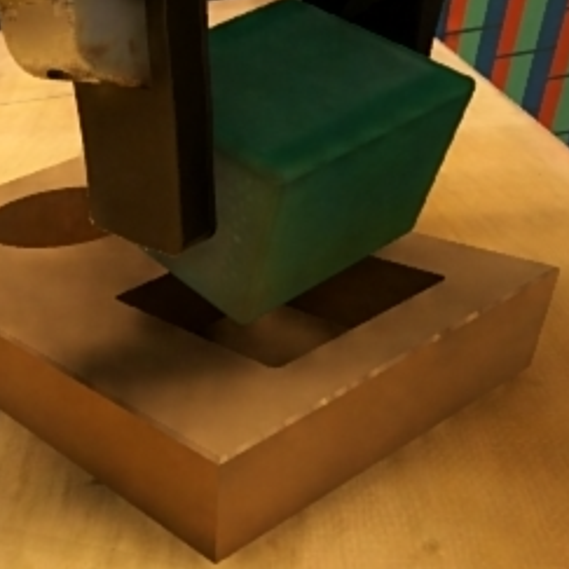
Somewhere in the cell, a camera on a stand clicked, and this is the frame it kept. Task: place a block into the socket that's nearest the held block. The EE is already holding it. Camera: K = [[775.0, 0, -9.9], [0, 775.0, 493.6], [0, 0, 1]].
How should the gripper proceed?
Tilt the block's top 10 degrees to the left and 14 degrees away from the viewer, pivoting on its leading end. Move the block 4.6 mm to the right and 1.6 mm toward the viewer. Then push it straight in.
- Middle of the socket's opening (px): [272, 287]
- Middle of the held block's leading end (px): [248, 225]
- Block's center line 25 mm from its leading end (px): [285, 80]
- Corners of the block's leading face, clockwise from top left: [92, 216], [254, 139], [414, 234], [241, 332]
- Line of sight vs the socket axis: 65 degrees
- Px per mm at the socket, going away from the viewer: 2.5
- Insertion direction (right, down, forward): [0.15, 0.77, 0.62]
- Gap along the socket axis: 11.1 mm
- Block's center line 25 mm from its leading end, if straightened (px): [257, 65]
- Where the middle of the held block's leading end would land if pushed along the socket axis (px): [245, 284]
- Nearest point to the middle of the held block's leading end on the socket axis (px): [276, 227]
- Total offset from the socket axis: 4.9 mm
